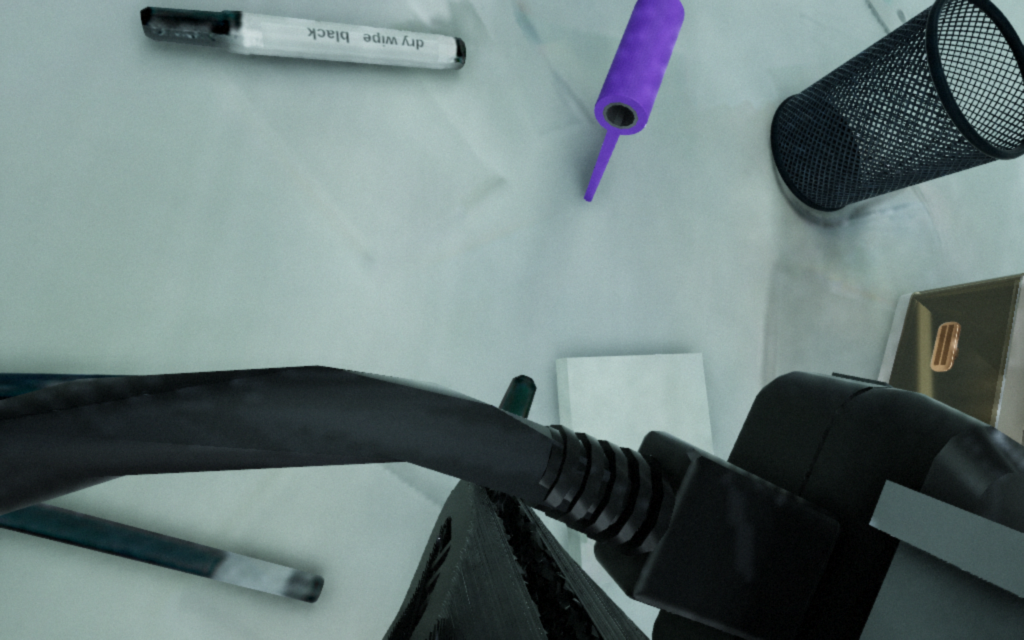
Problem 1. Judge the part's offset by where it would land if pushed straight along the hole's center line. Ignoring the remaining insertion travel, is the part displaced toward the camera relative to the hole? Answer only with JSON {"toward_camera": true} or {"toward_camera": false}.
{"toward_camera": true}
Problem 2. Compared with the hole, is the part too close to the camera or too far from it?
Too close
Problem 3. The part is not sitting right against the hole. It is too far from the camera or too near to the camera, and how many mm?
Too near to the camera, by 6.1 mm.
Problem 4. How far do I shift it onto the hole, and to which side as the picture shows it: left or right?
1.7 mm to the left
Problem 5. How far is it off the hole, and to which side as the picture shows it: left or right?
1.7 mm to the right
